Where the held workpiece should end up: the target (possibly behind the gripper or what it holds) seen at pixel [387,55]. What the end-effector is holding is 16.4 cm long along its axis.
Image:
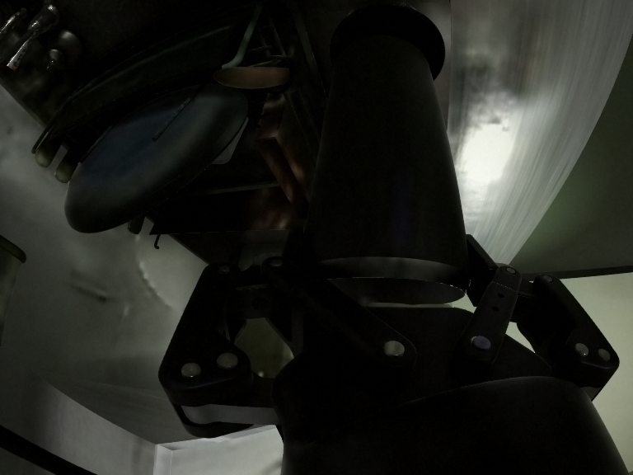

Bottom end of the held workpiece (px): [381, 74]
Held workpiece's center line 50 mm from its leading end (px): [384, 122]
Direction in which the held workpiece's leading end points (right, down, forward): [0.09, -0.93, 0.35]
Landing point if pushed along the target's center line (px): [381, 67]
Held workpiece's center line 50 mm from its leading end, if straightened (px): [385, 117]
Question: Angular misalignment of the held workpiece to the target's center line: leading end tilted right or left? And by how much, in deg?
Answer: Right, 1°
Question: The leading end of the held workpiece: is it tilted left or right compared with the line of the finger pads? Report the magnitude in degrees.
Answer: Right, 2°
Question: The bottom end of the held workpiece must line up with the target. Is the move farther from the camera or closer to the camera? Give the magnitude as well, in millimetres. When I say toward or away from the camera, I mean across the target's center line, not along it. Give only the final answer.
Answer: Closer, 10 mm
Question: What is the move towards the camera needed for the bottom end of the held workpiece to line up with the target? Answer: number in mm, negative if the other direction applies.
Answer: 10
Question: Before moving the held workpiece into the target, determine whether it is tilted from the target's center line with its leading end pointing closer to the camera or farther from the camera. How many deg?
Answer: Closer, 5°
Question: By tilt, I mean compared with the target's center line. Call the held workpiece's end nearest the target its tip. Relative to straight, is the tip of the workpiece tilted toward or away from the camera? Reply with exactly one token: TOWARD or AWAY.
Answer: TOWARD
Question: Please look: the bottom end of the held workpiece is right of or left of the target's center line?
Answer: Left
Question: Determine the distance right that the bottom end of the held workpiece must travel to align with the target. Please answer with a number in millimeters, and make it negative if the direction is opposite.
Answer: 6
